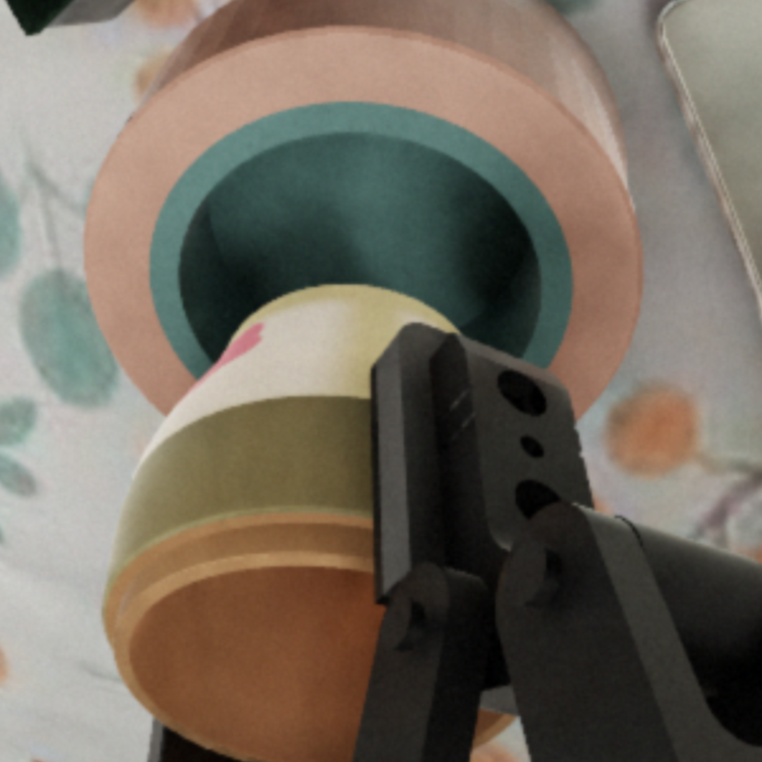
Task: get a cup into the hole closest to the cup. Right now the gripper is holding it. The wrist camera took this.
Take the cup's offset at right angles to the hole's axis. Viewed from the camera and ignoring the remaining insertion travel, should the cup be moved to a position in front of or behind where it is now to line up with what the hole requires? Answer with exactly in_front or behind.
in_front

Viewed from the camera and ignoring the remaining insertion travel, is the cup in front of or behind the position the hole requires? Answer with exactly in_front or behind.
behind

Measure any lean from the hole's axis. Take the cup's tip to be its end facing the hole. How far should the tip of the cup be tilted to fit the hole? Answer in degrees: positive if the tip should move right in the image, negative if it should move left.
+2.1°

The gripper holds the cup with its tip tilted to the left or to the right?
The tip is tilted to the left.

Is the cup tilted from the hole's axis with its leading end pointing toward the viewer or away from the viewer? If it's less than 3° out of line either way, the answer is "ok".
ok

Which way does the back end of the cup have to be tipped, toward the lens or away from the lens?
Toward the lens
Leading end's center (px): (350, 382)
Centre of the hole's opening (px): (358, 296)
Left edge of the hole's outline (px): (178, 269)
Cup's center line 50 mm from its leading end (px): (325, 645)
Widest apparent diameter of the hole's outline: 364 px
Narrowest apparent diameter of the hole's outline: 297 px
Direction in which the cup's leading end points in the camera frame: [0.09, -0.48, 0.88]
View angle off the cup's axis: 42.1°
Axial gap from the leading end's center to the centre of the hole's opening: 8.9 mm
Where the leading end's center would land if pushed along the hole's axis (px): (355, 348)
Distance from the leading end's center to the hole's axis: 10.5 mm
